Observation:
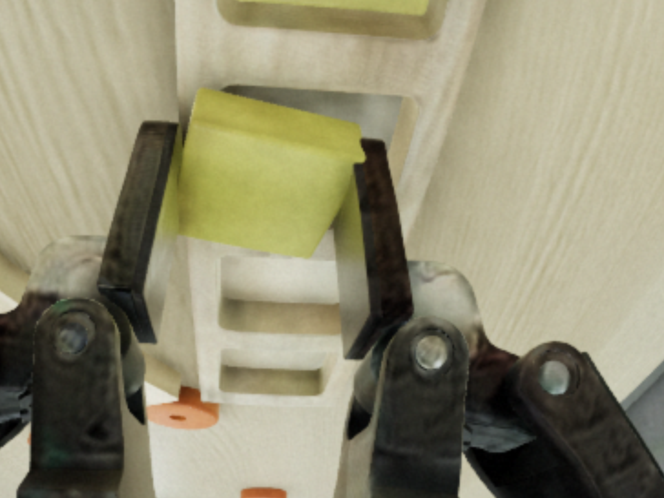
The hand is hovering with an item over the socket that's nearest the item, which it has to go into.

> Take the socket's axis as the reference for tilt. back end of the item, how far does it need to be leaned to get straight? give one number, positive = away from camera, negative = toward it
-3°
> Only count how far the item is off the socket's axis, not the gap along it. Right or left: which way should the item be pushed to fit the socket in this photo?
It should be pushed to the right.
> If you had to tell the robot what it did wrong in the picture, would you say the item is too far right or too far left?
I'd say it's too far left.
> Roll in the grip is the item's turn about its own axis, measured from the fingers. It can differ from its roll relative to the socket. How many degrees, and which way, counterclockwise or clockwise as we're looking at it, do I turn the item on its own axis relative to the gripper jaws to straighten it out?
12 degrees counterclockwise
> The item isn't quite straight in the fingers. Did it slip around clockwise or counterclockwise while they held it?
It slipped around clockwise, 12 degrees.
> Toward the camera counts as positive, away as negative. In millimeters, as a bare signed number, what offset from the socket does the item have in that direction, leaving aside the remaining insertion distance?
2.7
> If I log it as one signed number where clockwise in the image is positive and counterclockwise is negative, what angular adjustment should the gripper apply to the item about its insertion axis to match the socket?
-12°
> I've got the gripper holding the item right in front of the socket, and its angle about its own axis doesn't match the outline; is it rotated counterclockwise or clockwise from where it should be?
It's rotated 12° clockwise from where it should be.
